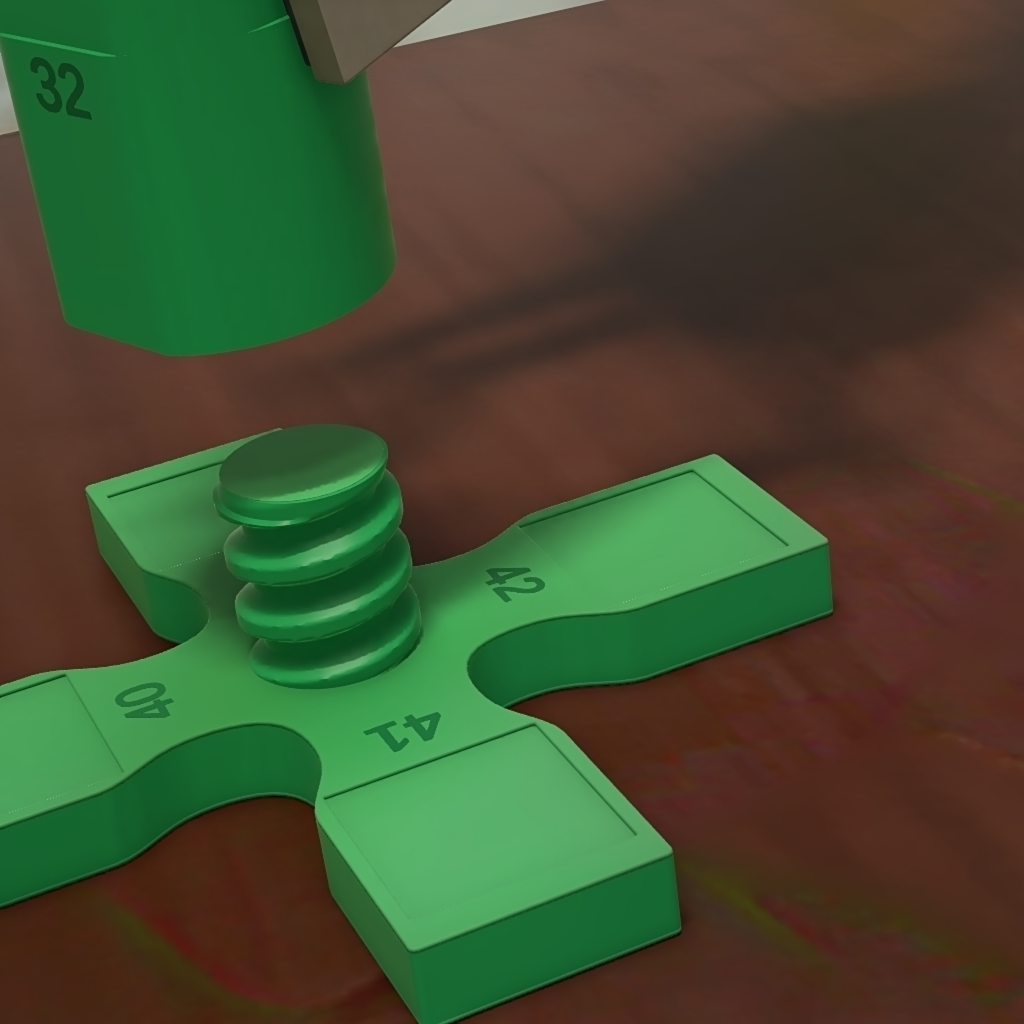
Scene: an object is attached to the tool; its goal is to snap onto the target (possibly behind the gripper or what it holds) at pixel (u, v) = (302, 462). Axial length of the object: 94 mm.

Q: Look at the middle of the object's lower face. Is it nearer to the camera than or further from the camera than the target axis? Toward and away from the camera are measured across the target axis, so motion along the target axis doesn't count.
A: Further
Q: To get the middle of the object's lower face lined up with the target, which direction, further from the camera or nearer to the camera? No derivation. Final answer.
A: Nearer
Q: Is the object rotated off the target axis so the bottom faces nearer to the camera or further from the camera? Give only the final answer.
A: Further
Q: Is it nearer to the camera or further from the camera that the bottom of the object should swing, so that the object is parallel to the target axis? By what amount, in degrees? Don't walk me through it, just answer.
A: 2° nearer
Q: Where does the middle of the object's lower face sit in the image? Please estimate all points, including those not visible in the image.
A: (229,279)
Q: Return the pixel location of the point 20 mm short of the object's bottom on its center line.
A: (199,128)
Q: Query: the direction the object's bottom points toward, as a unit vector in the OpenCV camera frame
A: [0.12, 0.86, 0.50]
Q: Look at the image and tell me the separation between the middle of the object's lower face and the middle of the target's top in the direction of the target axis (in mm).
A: 22.9
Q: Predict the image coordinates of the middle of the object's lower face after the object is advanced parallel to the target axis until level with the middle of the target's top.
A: (261,442)
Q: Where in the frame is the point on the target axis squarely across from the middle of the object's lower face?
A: (272,296)
